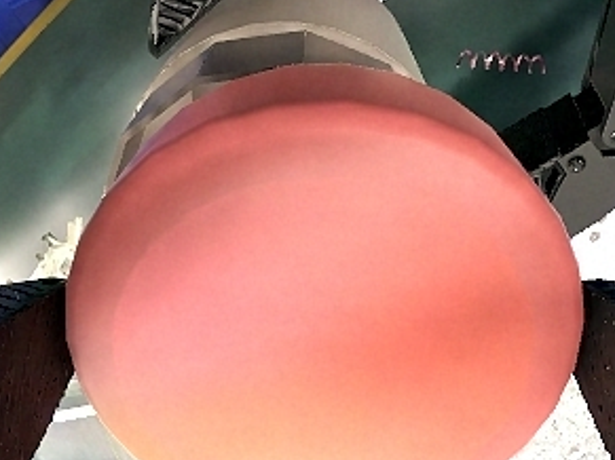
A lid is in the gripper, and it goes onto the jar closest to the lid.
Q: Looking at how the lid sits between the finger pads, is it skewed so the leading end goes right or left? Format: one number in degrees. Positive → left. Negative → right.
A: 0
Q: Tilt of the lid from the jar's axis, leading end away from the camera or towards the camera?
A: away
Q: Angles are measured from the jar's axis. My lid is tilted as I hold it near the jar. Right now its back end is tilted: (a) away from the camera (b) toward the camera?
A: b
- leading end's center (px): (324, 279)
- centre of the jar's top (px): (279, 243)
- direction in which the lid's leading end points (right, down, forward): [0.05, -0.28, 0.96]
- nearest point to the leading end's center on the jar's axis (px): (274, 275)
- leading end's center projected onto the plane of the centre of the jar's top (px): (324, 246)
